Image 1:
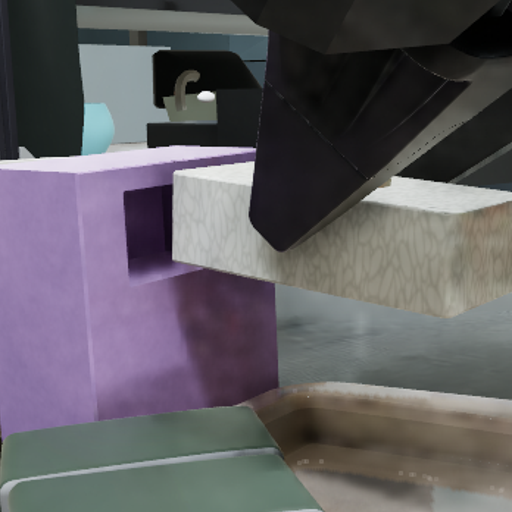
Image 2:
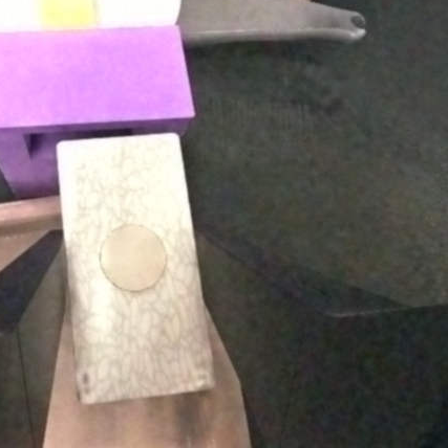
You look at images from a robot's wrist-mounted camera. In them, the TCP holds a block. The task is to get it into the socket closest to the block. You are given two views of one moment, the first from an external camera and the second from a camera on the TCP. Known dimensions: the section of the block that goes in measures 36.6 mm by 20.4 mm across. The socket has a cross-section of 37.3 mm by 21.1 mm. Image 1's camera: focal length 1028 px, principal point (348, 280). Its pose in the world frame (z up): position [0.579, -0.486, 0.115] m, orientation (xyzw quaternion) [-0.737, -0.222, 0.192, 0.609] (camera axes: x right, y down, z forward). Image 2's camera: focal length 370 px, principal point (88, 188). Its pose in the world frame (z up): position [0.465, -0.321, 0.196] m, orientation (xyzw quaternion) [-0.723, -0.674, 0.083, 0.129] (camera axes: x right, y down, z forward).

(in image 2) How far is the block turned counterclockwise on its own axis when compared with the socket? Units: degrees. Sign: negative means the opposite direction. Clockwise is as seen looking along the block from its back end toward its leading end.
-1

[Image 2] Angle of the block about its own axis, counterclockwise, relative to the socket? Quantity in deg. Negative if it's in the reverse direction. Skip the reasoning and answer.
-1

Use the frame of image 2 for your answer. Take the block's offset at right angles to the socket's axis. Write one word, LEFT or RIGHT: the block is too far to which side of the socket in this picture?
RIGHT

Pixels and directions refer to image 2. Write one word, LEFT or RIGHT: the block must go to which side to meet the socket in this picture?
LEFT

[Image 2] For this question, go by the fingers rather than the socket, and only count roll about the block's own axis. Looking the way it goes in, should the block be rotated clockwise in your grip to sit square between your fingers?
No

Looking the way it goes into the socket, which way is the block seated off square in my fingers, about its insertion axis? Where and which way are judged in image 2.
Clockwise

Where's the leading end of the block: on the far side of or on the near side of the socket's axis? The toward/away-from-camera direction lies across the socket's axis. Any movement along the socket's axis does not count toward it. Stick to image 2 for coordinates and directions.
Near side

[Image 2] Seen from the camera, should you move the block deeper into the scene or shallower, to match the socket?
Deeper

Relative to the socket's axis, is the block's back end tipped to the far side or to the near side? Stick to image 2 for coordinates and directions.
Far side

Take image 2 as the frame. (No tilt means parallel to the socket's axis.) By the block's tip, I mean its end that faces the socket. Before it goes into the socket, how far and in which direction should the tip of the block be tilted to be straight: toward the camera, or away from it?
5° away from the camera

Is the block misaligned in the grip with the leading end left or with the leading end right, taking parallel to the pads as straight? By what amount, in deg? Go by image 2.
Left, 3°
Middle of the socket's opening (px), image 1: (185, 227)
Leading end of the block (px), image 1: (221, 207)
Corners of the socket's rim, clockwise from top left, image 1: (122, 191), (236, 174), (240, 259), (129, 287)
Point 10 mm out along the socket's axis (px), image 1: (218, 230)
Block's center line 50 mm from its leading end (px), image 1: (405, 238)
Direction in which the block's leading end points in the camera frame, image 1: [-0.84, -0.17, 0.52]
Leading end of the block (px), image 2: (113, 147)
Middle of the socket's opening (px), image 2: (83, 144)
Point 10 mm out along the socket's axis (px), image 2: (86, 173)
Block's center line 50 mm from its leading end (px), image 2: (132, 309)
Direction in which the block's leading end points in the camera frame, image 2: [-0.09, -0.97, 0.21]
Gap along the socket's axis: 3 mm
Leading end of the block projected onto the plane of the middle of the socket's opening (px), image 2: (113, 138)
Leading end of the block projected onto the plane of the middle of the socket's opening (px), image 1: (211, 206)

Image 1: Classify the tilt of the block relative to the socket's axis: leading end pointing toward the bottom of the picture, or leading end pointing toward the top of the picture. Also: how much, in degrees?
Up, 4°

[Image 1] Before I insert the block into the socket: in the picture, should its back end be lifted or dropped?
Lifted
